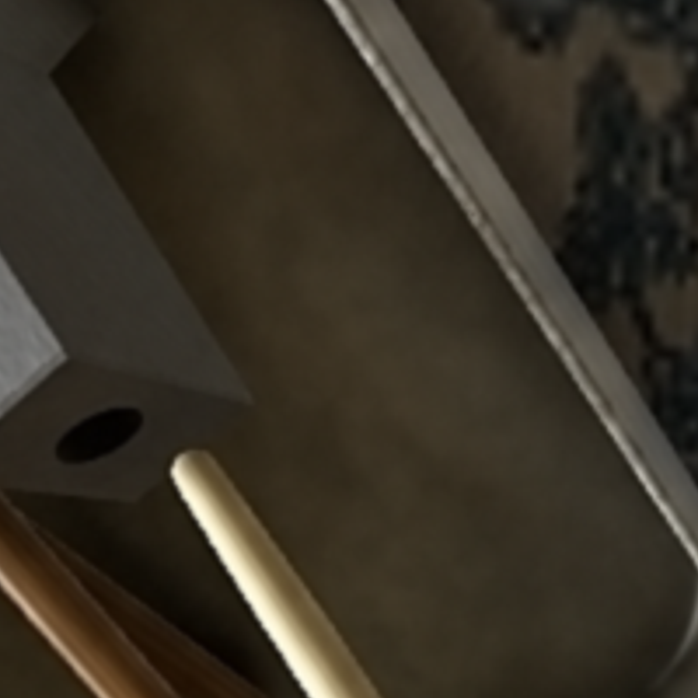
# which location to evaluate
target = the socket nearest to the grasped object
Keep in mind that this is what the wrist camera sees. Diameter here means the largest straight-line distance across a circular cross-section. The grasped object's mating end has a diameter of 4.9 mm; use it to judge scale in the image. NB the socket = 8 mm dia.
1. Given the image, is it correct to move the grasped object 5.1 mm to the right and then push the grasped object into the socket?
Not yet. That move goes the wrong way. Tilt the grasped object's back end 7° further from the camera, pivoting on its leading end. Shift the grasped object 5.1 mm to the left. Then push it straight in.
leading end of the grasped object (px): [187, 460]
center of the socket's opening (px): [99, 435]
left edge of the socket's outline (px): [56, 458]
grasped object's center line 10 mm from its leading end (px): [254, 561]
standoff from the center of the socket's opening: 4.9 mm
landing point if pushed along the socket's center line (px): [153, 407]
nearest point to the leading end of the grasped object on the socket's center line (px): [134, 488]
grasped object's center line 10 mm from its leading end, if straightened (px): [255, 565]
